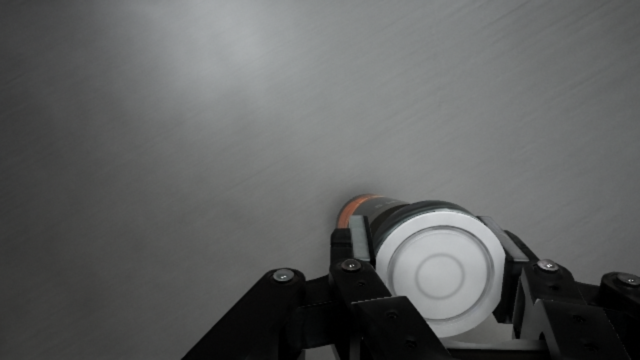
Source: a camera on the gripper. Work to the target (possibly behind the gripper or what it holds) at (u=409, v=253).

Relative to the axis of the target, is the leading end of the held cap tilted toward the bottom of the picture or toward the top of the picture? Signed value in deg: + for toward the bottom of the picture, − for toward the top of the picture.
-11

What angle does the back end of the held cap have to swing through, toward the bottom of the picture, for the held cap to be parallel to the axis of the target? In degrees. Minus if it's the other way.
-11

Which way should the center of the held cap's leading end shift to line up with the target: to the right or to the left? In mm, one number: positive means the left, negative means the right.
-3.7

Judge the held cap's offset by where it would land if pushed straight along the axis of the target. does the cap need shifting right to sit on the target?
yes

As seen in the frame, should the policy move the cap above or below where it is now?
Below

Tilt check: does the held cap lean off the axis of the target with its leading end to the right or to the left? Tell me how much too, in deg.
5° right

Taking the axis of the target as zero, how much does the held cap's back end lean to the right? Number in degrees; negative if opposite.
-5
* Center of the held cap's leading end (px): [429, 260]
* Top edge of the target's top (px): [409, 203]
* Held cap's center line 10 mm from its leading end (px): [437, 273]
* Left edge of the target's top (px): [359, 253]
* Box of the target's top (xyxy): [360, 204, 456, 301]
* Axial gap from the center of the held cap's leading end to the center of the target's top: 37.1 mm
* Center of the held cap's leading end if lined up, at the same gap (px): [440, 274]
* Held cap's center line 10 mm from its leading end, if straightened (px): [440, 266]
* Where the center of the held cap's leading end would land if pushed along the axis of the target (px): [400, 241]
